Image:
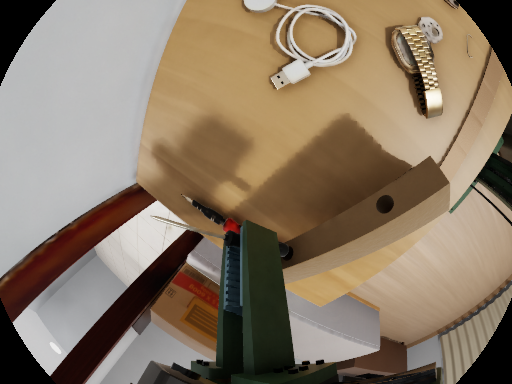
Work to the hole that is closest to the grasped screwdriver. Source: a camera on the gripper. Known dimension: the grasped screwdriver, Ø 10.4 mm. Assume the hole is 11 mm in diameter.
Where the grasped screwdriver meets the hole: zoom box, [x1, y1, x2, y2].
[230, 190, 330, 290]
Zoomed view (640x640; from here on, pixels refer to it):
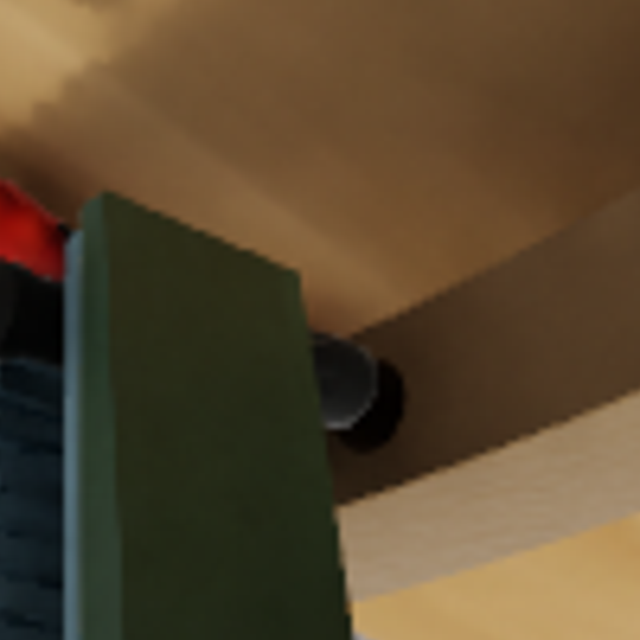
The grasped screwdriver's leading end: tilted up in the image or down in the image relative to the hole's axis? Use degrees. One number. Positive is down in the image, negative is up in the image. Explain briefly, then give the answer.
Leading end at (351, 385)
30 mm back along its center line: (142, 343)
If it were straight, that would be at (141, 313)
The difference has a component of 28.1 px down in the image
At about 10.25 px/mm, that's 28.1 / 10.25 = 2.7 mm
Its back end leans asin(2.7 / 30) = 5° that way, so its leading end points up in the image
=> -5
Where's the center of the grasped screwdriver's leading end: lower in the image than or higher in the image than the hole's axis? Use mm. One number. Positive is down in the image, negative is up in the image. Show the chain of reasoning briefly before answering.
Leading end at (351, 385), hole at (368, 406)
Gap along the axis ≈ 3.3 mm
Pushed straight in, it lands at (371, 391)
Its miss has a component of 14.9 px up in the image
Scale that way ≈ 8.75 px/mm
Offset = 14.9 / 8.75 = 1.7 mm
=> -1.7
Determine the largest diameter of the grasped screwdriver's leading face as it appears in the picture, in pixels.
83
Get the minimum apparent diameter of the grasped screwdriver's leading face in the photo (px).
61
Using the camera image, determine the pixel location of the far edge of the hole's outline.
(336, 395)
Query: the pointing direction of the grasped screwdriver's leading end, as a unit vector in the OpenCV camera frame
[0.77, 0.33, 0.55]
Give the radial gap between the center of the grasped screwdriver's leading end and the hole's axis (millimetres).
1.8
